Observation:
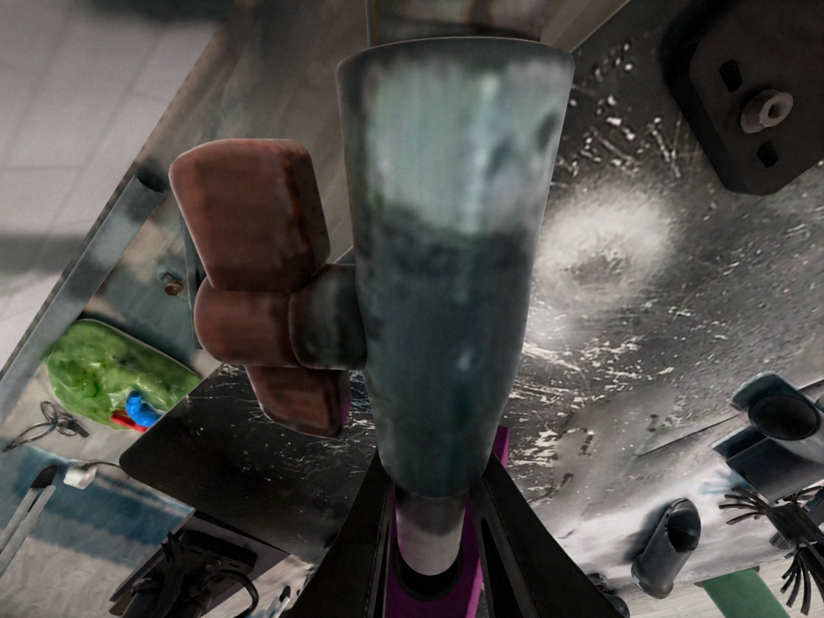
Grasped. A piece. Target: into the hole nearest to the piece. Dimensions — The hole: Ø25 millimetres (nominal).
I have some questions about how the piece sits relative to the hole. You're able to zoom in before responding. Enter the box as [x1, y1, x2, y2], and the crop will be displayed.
[220, 228, 610, 618]
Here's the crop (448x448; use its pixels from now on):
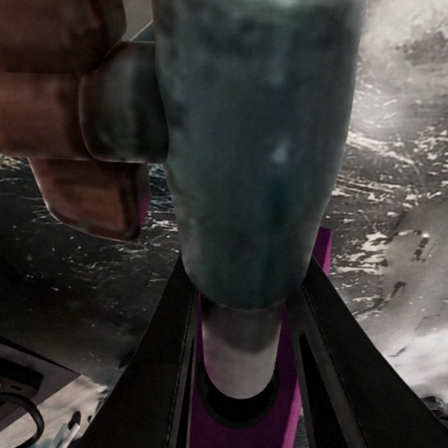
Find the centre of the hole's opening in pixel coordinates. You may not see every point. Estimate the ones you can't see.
(237, 374)
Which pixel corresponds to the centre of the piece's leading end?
(239, 354)
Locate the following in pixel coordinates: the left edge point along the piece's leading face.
(204, 360)
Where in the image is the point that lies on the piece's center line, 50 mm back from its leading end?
(243, 251)
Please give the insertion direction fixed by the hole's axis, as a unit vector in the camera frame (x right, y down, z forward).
[0.11, 0.88, 0.46]
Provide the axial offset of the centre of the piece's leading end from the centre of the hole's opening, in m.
0.0215 m
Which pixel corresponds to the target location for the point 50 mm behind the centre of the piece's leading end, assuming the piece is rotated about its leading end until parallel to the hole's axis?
(221, 245)
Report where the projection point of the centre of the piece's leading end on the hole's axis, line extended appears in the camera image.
(231, 340)
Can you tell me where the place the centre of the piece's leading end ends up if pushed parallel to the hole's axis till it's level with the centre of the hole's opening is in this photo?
(244, 387)
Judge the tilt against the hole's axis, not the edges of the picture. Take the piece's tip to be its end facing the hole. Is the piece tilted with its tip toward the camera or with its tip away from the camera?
It's tilted 3.0° with its tip away from the camera.
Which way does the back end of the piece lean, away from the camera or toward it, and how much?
Toward the camera, 3.0 degrees.
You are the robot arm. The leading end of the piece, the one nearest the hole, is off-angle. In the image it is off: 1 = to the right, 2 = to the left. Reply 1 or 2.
2
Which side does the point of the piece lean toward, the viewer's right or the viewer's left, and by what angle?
The viewer's left, 5.5°
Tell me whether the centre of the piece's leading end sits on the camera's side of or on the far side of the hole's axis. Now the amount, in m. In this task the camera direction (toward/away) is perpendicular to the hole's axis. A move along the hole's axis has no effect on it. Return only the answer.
camera's side, 0.0042 m
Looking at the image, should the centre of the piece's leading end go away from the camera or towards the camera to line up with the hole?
away
